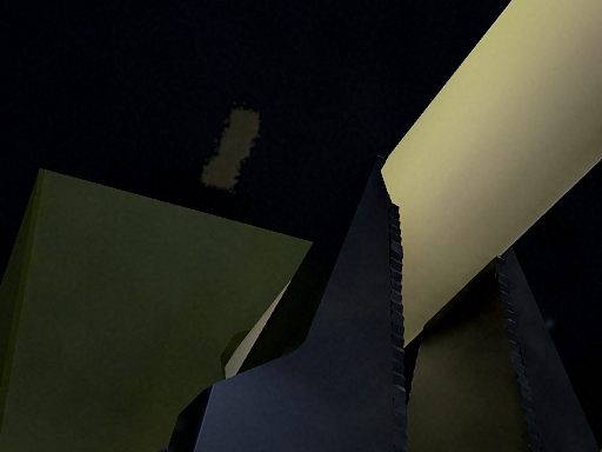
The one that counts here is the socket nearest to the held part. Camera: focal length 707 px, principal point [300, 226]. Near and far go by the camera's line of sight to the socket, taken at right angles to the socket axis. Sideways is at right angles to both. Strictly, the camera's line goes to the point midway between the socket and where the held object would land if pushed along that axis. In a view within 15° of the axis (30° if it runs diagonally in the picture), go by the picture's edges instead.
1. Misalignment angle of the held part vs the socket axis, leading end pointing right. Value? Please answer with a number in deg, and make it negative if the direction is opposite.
-4.2

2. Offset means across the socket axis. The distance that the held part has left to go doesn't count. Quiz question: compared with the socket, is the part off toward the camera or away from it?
Toward it

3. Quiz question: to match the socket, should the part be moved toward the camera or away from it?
Away from it

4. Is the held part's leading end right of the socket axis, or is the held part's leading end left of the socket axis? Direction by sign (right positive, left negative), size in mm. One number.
-0.3

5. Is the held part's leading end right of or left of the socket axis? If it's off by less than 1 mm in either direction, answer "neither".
neither

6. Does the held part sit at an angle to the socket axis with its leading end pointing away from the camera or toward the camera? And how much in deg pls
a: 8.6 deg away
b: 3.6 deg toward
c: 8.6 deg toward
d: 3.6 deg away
d
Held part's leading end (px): [276, 389]
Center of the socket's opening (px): [284, 381]
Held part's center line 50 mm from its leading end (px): [562, 73]
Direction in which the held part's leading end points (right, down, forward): [-0.48, 0.65, 0.59]
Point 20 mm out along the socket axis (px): [355, 284]
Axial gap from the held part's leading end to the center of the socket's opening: 7.0 mm
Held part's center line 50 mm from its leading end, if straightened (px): [530, 39]
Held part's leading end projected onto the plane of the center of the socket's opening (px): [252, 422]
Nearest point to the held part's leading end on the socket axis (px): [307, 349]
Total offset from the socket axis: 9.5 mm
